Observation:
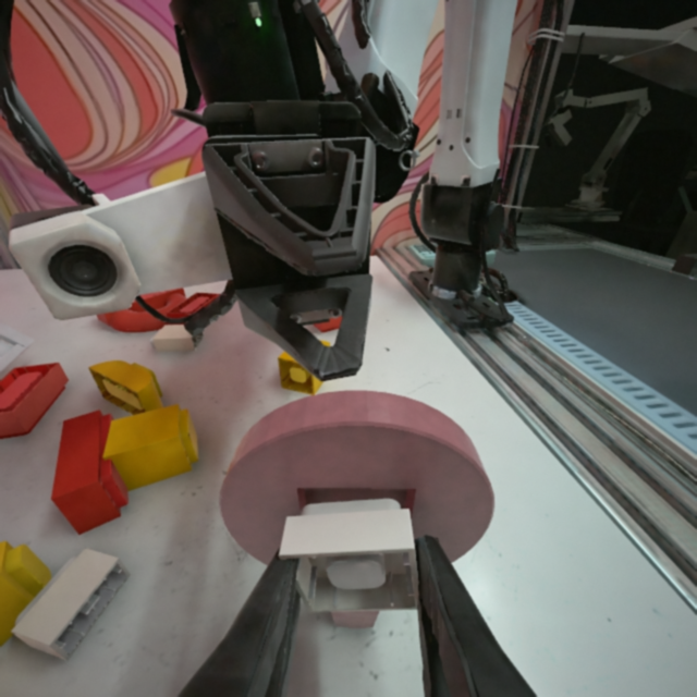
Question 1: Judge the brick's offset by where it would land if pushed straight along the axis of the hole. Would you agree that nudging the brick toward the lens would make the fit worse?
Yes

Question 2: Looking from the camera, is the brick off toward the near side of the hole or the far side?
Near side

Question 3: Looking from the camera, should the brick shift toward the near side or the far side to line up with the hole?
Far side

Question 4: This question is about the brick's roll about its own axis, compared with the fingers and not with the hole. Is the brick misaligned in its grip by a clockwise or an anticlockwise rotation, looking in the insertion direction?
Anticlockwise

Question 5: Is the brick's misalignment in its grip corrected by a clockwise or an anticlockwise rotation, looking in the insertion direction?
Clockwise

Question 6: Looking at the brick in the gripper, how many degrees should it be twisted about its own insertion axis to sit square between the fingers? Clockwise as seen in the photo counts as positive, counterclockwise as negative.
10°

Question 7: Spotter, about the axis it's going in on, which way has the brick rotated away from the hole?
Counterclockwise

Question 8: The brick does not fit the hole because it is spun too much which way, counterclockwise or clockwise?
counterclockwise

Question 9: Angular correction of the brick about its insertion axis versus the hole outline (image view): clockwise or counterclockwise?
clockwise
